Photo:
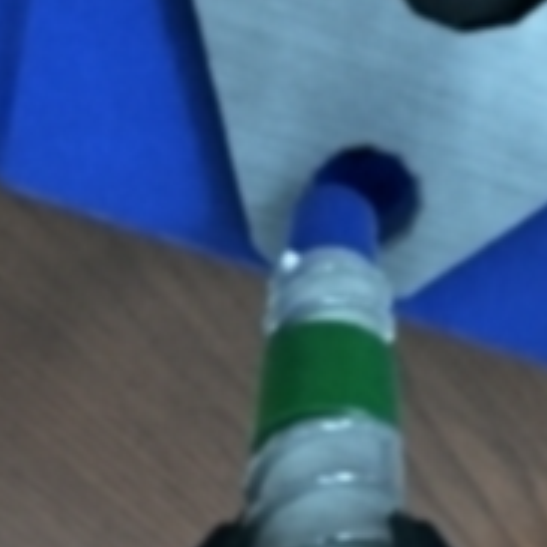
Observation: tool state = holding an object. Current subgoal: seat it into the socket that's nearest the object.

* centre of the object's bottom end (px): x=332, y=212
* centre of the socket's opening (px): x=362, y=201
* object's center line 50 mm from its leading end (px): x=326, y=426
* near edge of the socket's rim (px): x=362, y=145
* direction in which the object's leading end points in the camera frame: [0.03, -0.66, 0.75]
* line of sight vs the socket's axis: 24 degrees
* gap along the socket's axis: 5.7 mm
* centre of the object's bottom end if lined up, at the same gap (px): x=363, y=213
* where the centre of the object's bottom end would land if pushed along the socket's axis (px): x=332, y=200
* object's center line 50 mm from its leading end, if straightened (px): x=329, y=373
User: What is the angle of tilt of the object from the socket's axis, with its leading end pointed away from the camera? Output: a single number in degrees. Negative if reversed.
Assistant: -11
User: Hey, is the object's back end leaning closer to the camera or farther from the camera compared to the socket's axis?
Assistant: farther
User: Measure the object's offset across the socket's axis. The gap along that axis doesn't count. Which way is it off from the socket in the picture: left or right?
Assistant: Left
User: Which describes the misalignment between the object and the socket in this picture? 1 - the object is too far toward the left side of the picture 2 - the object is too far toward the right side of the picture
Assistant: 1
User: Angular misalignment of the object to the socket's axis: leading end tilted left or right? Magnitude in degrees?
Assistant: right, 1 degree
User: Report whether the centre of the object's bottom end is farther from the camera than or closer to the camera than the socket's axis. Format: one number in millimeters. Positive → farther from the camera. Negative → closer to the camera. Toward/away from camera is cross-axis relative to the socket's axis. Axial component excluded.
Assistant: -0.4
